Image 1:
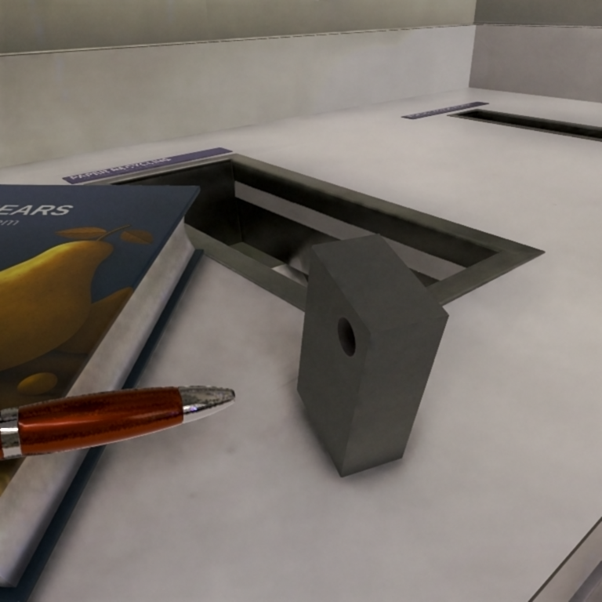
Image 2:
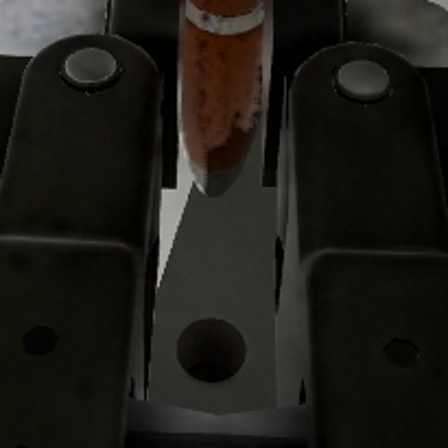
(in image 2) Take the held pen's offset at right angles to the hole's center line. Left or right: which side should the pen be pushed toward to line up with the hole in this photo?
right
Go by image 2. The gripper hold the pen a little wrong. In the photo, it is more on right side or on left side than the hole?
Left side
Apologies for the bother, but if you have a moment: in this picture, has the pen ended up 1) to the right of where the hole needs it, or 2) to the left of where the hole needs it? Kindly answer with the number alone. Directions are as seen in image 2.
2
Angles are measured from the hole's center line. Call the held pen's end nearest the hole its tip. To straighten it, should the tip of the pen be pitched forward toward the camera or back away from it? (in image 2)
The tip should be pitched forward toward the camera.
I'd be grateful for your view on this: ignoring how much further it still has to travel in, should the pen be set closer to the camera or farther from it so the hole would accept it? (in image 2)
closer
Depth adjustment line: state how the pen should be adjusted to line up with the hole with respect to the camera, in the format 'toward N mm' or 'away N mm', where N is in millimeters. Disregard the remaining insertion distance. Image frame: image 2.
toward 9.6 mm
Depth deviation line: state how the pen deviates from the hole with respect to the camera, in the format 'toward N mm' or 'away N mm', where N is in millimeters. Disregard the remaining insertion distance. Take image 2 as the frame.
away 9.6 mm
